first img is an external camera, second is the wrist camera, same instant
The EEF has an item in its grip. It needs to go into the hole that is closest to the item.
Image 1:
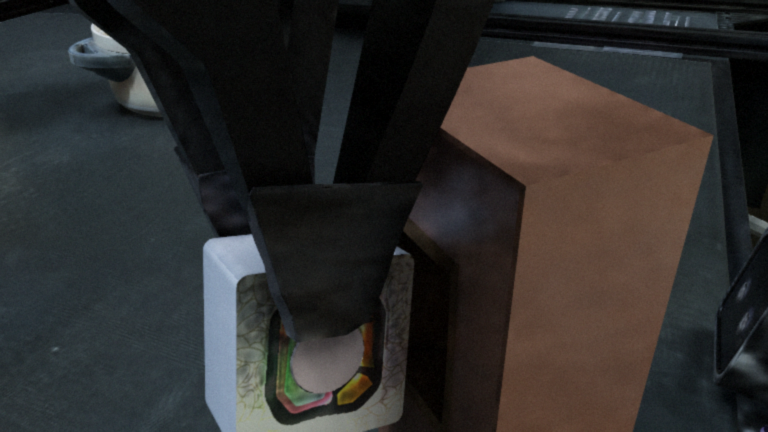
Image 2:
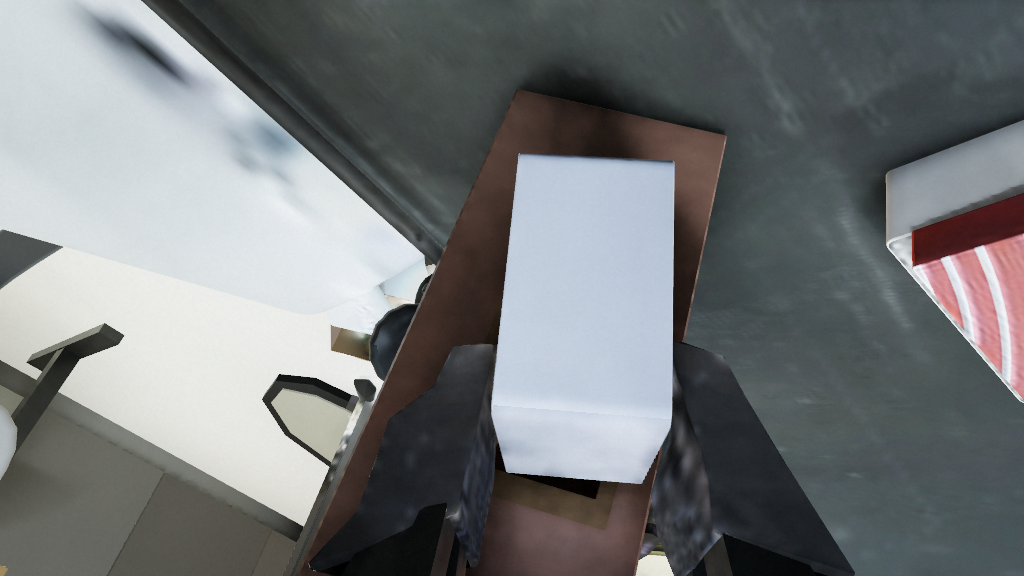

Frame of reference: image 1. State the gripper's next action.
Tilt the item's tail end 7° down in the image and 8° away from the camera, pivoting on its leading end. Roll it 11° clockwise, as seen from its tail end. Shift the item 3 mm down in the image and 2 mm towards the camera. Then guide it straight in.

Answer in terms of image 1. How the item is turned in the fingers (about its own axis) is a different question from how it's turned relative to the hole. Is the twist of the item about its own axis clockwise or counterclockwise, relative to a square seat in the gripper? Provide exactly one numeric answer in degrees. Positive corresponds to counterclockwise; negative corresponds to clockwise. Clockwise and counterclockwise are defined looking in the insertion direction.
-3
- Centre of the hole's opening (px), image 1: (417, 323)
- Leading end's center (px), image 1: (383, 319)
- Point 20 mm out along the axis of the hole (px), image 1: (335, 351)
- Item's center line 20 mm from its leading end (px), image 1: (299, 334)
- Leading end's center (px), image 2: (580, 368)
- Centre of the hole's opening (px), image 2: (558, 375)
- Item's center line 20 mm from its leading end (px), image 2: (584, 323)
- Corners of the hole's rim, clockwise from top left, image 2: (525, 272), (647, 303), (598, 500), (457, 457)
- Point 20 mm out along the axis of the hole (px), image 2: (567, 316)
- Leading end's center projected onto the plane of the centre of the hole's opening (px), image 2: (576, 386)
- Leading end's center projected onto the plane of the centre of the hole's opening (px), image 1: (409, 310)
